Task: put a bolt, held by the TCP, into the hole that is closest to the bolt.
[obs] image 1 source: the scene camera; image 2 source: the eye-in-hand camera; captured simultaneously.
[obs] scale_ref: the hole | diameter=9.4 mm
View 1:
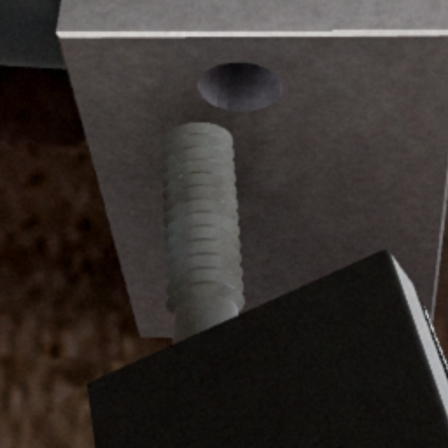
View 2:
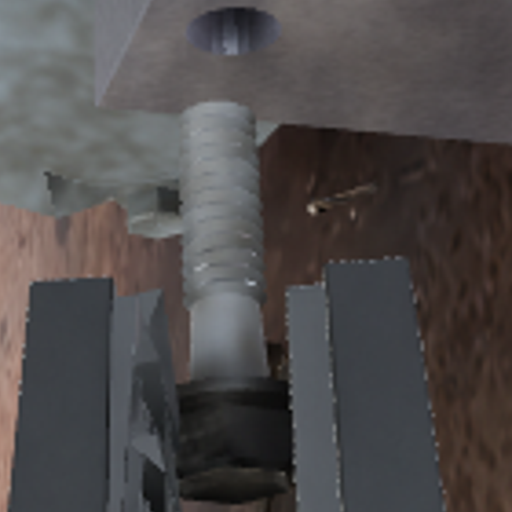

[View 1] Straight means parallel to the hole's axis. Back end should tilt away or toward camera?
away

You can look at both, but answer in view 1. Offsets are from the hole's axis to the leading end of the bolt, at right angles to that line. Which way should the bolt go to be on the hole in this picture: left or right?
right

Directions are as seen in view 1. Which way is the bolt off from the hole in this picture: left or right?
left

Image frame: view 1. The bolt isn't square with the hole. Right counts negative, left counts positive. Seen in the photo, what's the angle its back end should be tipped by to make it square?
6°

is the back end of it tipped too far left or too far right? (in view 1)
right

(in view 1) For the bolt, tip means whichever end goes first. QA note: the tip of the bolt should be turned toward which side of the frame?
Right
